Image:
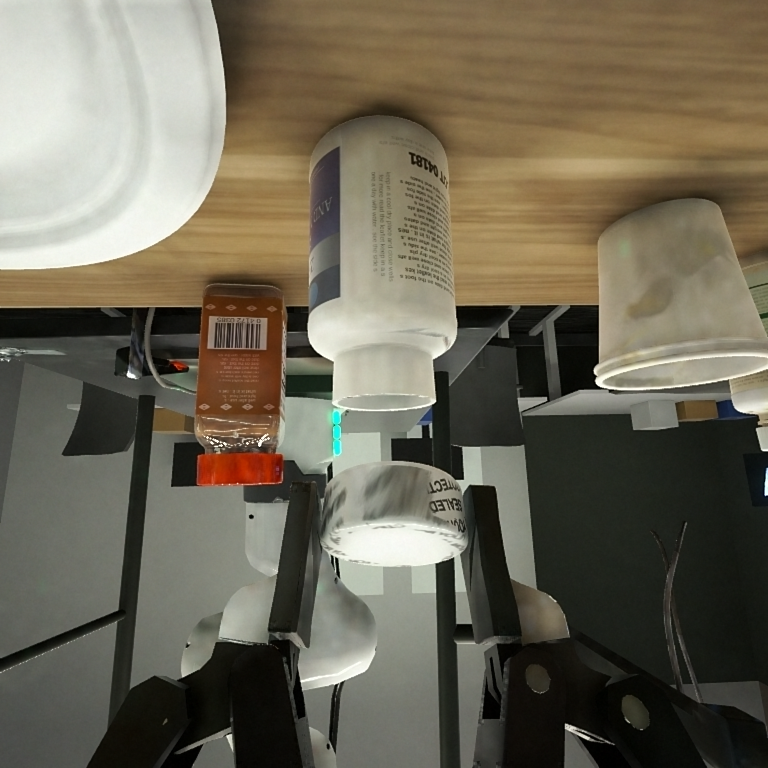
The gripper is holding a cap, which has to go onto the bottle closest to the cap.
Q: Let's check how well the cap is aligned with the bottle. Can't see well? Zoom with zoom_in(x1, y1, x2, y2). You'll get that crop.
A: zoom_in(290, 380, 500, 590)
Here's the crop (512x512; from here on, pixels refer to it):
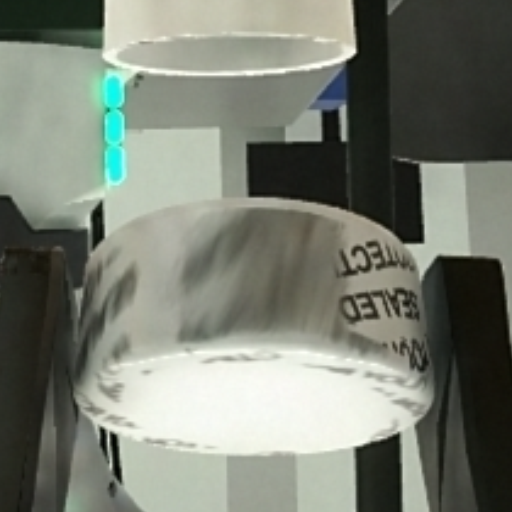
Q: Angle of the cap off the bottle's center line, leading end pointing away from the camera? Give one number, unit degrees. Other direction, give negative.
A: 26
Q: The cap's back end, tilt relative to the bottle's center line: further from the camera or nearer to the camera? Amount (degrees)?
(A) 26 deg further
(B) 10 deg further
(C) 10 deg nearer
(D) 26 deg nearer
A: D
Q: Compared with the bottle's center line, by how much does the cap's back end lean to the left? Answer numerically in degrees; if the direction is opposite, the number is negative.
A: 1
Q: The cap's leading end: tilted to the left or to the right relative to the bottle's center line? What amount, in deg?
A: 1 deg right
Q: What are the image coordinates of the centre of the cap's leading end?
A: (250, 268)
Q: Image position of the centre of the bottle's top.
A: (229, 57)
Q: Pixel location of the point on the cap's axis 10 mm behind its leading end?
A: (251, 351)
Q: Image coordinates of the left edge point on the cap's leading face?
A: (87, 268)
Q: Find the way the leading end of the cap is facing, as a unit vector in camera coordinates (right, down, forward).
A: [0.01, -0.79, 0.61]
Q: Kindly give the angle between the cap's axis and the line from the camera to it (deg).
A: 66
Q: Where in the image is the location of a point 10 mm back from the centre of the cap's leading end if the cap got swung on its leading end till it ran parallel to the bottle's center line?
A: (253, 356)
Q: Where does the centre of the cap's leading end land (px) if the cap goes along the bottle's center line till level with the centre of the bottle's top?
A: (245, 56)
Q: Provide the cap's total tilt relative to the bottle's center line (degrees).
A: 26
